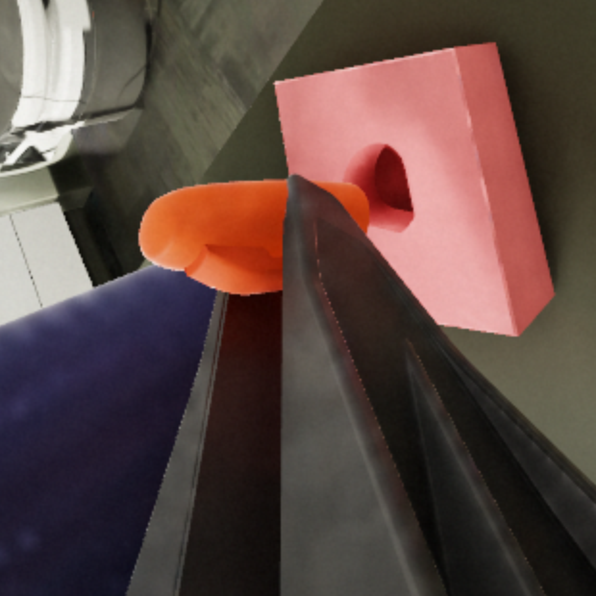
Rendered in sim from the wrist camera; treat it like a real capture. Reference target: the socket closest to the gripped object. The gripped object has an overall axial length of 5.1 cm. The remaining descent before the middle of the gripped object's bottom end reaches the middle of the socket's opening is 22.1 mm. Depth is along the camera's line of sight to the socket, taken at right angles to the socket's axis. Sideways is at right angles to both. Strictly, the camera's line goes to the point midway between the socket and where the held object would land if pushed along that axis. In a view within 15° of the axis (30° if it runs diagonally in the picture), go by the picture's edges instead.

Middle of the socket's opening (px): [375, 187]
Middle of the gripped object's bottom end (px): [339, 229]
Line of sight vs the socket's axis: 37°
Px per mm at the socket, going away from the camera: 2.9
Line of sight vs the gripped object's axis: 41°
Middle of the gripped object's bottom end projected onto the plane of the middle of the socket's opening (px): [389, 205]
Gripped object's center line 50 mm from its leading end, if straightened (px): [163, 314]

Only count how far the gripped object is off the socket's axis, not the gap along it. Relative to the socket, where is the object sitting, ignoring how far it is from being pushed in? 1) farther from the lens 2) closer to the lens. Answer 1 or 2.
2

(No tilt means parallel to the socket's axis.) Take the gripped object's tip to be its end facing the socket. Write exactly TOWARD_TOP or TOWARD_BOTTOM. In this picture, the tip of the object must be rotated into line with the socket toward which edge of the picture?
TOWARD_TOP
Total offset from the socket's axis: 0.58 cm
